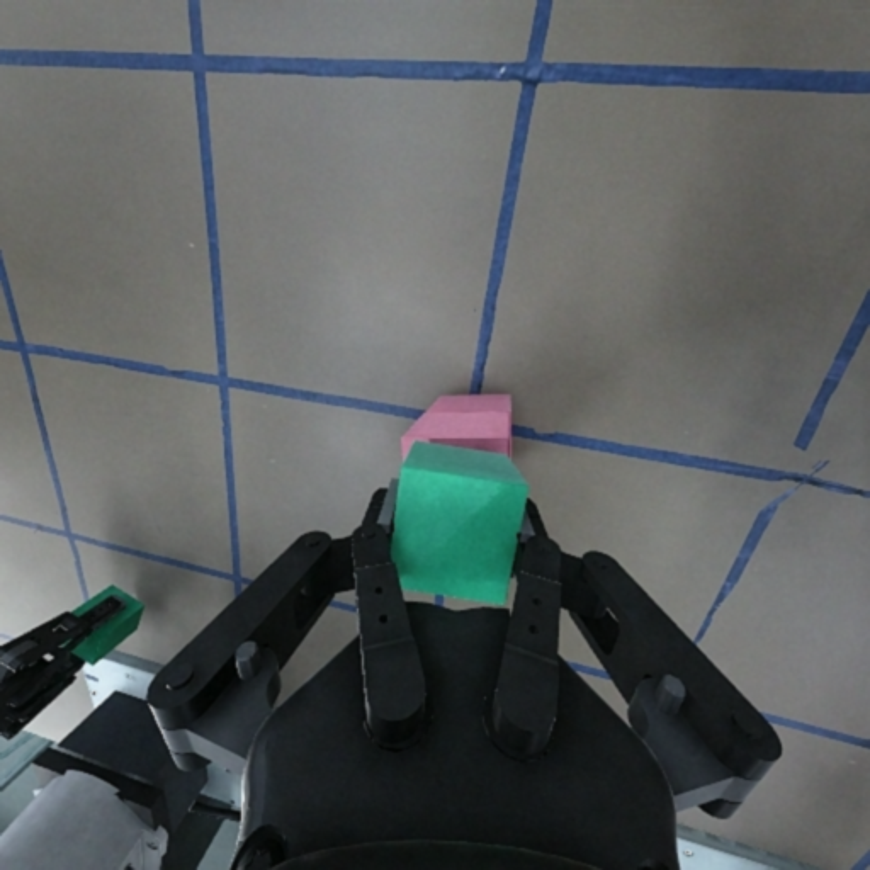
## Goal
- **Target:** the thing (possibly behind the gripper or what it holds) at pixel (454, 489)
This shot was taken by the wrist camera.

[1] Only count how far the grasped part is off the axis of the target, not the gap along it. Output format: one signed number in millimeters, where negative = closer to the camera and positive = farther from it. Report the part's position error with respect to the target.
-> -2.9

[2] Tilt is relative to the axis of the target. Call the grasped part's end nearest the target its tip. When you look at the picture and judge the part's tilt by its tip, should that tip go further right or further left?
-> The tip should go further right.

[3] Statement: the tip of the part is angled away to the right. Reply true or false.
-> false

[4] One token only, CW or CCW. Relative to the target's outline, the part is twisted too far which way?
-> CW

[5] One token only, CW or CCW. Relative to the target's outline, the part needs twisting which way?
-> CCW

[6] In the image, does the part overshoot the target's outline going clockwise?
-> Yes.

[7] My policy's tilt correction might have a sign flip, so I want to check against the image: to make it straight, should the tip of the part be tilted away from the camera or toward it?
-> The tip should be tilted toward the camera.

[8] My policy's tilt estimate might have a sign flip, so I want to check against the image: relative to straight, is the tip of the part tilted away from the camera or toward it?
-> The tip is tilted away from the camera.

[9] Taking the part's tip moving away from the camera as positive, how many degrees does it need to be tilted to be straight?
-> -9°
